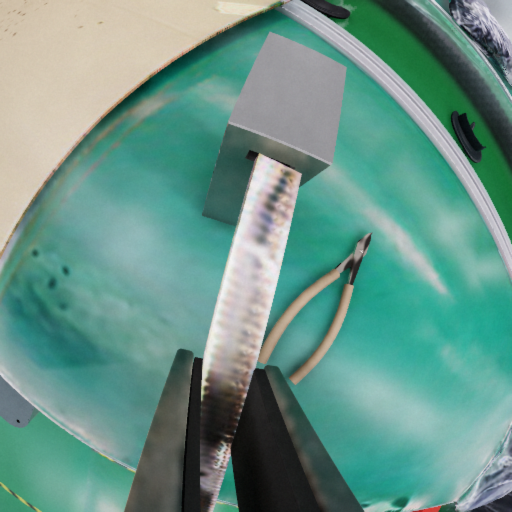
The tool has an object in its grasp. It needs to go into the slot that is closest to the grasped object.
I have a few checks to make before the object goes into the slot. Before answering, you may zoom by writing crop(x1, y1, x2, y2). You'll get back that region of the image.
crop(190, 40, 470, 320)
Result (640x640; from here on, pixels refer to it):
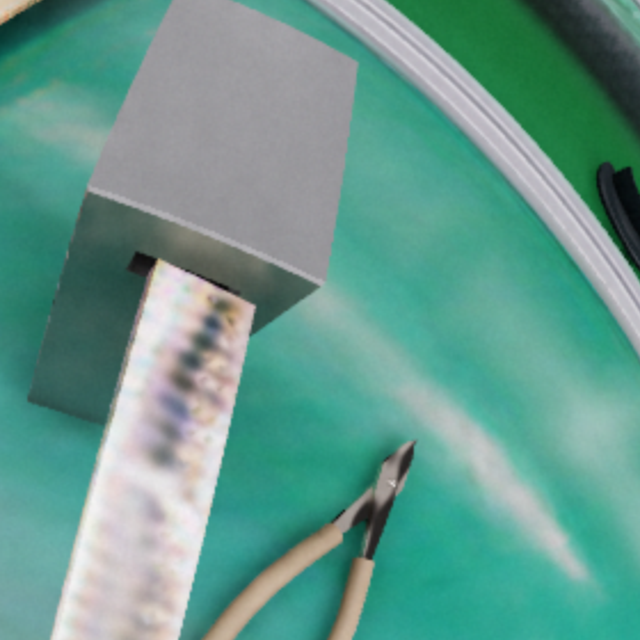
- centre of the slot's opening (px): [183, 280]
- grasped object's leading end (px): [202, 283]
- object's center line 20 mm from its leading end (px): [158, 451]
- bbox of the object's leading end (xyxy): [149, 259, 257, 303]
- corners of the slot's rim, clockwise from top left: [136, 251], [242, 292], [224, 307], [125, 270]
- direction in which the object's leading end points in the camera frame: [0.25, -0.97, 0.05]
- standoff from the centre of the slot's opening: 1 mm
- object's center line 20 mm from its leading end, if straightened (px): [156, 448]
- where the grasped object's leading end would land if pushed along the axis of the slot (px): [205, 272]

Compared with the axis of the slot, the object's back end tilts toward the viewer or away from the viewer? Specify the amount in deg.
4.5° away

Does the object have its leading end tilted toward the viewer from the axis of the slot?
yes

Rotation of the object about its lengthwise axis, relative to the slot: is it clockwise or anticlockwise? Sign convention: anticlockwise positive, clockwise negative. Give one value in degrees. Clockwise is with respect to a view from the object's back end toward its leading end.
0.5

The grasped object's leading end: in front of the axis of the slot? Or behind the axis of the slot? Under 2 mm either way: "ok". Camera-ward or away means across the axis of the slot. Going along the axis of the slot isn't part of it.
in front

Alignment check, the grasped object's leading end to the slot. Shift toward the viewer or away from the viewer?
away
